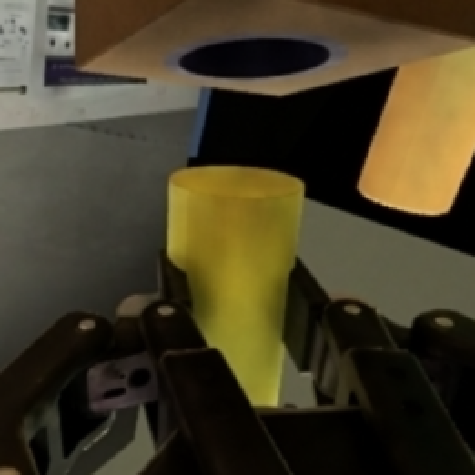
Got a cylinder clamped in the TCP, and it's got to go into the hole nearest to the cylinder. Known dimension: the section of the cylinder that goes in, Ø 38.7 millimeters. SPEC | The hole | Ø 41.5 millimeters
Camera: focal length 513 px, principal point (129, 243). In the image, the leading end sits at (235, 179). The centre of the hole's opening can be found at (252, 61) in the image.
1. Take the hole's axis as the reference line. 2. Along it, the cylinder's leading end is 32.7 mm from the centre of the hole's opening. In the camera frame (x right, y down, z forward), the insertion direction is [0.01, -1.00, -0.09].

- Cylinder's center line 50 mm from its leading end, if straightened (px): (229, 350)
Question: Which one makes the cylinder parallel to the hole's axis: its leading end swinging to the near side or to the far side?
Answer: Far side
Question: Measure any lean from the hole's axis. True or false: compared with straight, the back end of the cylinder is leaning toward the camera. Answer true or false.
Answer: false
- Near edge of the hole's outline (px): (254, 38)
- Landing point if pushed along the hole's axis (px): (238, 62)
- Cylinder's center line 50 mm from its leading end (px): (223, 332)
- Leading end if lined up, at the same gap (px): (248, 179)
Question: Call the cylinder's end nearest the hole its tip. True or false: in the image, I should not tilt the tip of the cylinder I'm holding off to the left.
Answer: False
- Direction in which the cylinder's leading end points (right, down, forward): [0.01, -0.94, -0.35]
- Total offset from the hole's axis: 3.8 mm
